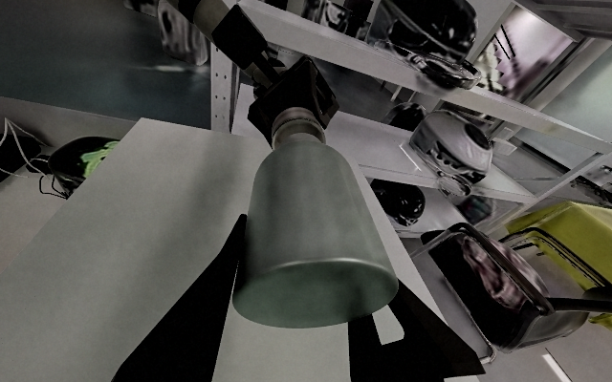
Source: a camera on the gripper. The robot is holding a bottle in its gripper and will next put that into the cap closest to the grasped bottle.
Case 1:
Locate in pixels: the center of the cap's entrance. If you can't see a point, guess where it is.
[299, 145]
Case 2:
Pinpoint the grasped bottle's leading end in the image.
[301, 154]
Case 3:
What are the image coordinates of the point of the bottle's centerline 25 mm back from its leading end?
[302, 171]
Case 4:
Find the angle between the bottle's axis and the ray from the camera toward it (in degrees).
31.4 deg
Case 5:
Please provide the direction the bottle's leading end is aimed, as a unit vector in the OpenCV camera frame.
[-0.07, -0.66, 0.75]
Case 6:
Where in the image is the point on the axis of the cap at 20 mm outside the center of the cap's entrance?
[301, 157]
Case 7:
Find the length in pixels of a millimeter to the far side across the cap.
0.9
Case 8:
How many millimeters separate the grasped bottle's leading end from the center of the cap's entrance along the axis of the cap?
16.3 mm
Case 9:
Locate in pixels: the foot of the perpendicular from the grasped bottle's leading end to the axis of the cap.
[301, 155]
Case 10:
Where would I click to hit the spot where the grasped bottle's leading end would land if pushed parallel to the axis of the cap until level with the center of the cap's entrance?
[299, 145]
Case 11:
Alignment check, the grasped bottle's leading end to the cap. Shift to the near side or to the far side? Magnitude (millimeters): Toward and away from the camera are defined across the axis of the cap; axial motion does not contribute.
far side, 0.2 mm
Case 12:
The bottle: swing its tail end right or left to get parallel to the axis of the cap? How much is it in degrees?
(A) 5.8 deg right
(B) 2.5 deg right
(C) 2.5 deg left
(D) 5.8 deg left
B
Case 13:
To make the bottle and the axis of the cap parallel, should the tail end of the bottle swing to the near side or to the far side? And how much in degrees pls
far side, 3.5 deg
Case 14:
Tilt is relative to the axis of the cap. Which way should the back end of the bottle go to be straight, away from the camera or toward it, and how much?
Away from the camera, 3.5 degrees.
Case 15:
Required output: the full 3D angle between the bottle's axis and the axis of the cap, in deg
4.3 deg
